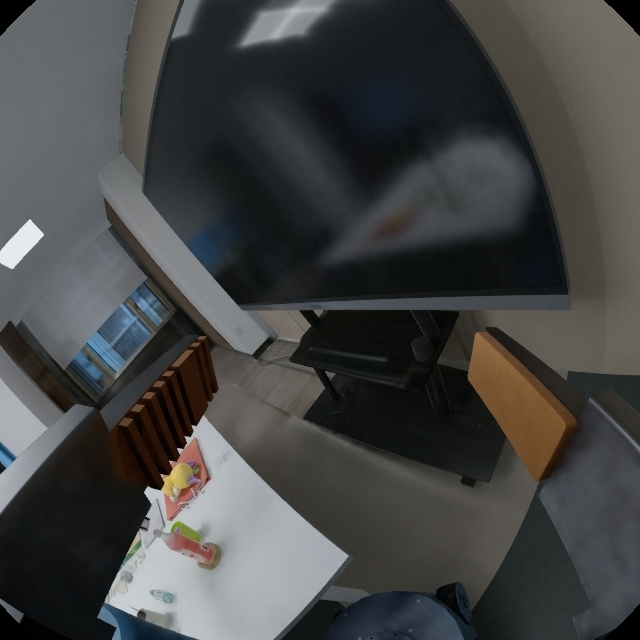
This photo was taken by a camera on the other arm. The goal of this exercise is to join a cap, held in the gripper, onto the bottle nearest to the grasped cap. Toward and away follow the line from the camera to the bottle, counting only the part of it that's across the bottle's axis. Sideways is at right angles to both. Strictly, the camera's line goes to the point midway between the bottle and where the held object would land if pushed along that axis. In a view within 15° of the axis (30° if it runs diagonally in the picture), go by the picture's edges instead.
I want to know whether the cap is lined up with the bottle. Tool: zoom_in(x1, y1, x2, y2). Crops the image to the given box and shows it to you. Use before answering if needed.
zoom_in(110, 480, 210, 580)
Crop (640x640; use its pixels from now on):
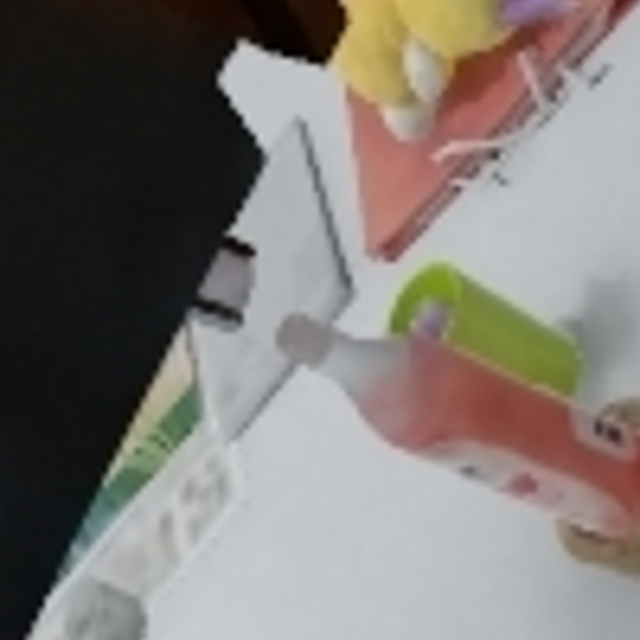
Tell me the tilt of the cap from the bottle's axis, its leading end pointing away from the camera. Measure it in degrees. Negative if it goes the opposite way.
-2
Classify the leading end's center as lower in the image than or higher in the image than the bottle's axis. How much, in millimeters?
Unclear from this view: probably between 14.0 mm higher and 1.0 mm lower. A closer look or another angle would help.
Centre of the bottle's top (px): (287, 330)
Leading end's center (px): (239, 289)
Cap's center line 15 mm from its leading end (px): (211, 276)
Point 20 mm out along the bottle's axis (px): (251, 312)
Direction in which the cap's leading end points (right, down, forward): [0.62, 0.65, 0.44]
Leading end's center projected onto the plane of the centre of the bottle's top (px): (294, 318)
